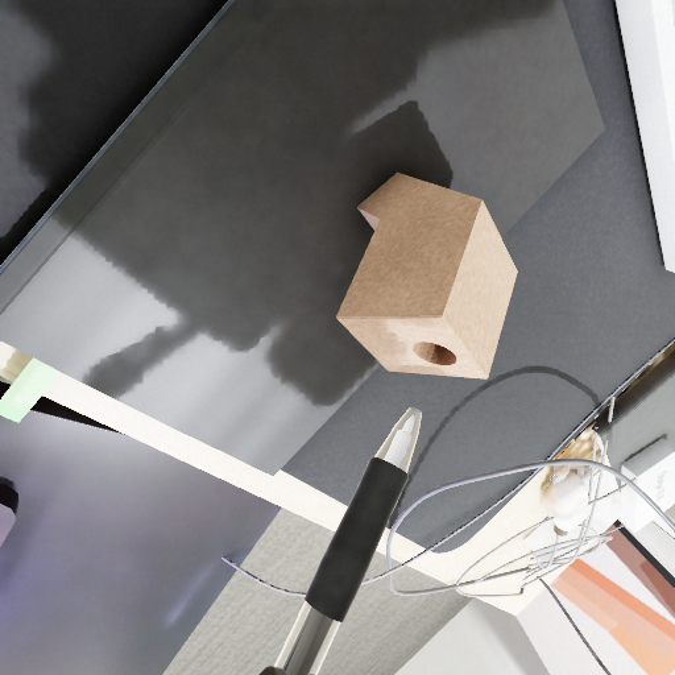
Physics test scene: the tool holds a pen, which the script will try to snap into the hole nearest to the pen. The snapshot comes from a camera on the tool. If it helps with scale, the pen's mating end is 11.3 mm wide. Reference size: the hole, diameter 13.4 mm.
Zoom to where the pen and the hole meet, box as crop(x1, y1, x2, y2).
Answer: crop(260, 300, 520, 560)
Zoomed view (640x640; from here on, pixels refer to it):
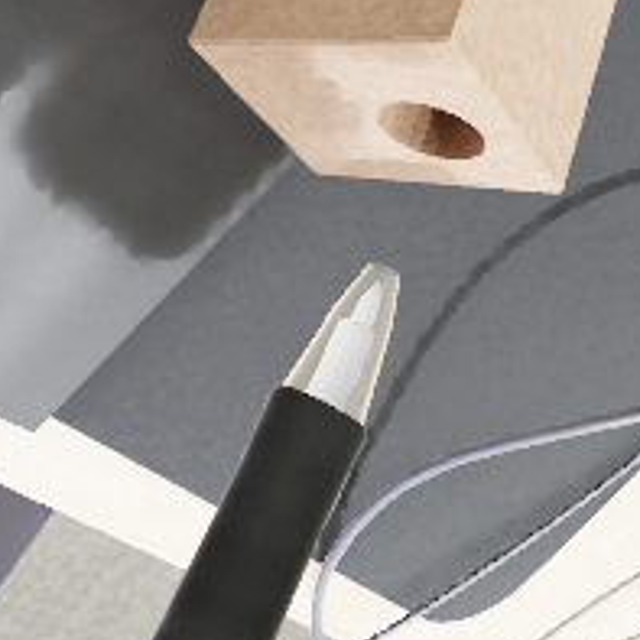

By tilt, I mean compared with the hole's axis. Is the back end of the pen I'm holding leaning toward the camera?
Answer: No.

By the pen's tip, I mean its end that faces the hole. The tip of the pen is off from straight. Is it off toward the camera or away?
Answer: toward

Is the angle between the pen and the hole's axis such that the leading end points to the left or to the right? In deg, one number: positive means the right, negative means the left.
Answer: 5.8

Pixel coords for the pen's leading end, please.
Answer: (385, 269)

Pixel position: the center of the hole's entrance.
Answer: (430, 131)

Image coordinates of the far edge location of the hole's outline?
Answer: (422, 153)

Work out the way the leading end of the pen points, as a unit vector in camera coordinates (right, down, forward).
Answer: [0.46, -0.83, 0.31]

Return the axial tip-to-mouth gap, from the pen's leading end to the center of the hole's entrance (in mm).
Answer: 18 mm

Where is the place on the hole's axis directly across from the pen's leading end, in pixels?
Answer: (383, 269)

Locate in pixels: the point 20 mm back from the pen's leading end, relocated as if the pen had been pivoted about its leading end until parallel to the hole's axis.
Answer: (328, 438)

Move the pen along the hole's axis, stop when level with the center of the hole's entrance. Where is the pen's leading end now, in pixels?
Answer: (432, 131)
